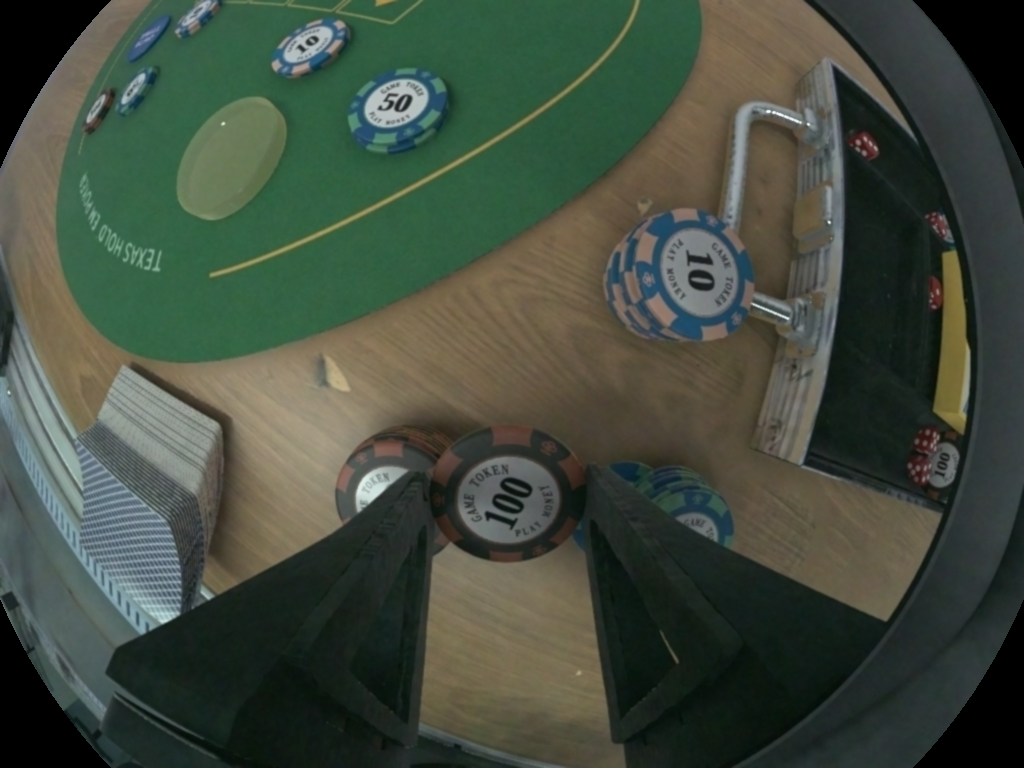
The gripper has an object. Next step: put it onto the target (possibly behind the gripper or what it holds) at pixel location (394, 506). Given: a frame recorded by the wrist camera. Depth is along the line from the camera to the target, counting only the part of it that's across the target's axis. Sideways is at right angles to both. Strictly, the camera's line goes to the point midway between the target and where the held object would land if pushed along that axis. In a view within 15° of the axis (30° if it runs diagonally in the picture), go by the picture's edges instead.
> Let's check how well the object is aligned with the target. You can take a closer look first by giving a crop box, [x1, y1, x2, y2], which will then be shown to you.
[230, 130, 770, 670]
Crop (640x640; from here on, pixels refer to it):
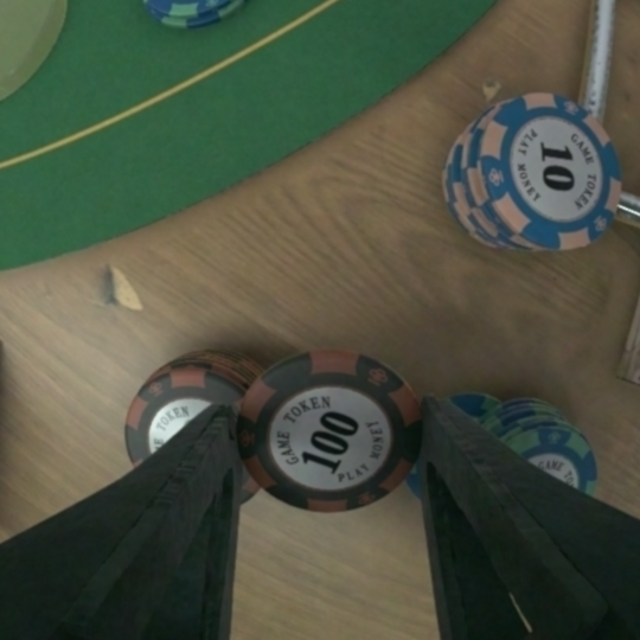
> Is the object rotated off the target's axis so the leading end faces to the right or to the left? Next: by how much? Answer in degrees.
left, 5 degrees
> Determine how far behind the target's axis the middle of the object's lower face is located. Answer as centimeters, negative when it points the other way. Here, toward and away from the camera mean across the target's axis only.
-2.2
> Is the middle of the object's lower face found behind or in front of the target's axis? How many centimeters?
in front, 2.2 cm
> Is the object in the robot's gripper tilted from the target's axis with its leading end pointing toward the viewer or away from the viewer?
toward
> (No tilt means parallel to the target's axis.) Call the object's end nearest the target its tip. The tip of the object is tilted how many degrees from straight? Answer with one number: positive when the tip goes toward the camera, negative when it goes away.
+9°
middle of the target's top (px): (194, 446)
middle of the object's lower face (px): (329, 434)
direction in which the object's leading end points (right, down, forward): [-0.03, -0.23, 0.97]
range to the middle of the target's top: 11.8 cm
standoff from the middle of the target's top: 1.2 cm
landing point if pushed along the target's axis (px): (329, 417)
